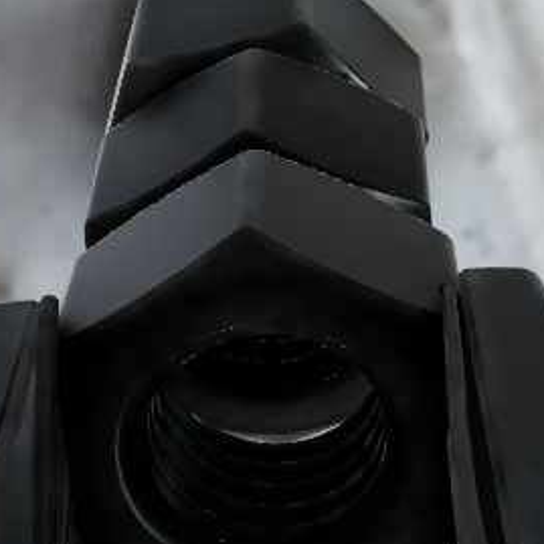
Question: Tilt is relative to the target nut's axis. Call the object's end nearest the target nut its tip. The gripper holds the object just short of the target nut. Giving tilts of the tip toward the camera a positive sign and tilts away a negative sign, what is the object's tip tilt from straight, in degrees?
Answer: -9.8°

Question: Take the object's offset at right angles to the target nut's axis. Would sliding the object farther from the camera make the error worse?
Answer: No

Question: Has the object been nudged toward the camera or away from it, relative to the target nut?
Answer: Toward it

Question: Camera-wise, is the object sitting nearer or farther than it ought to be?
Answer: nearer
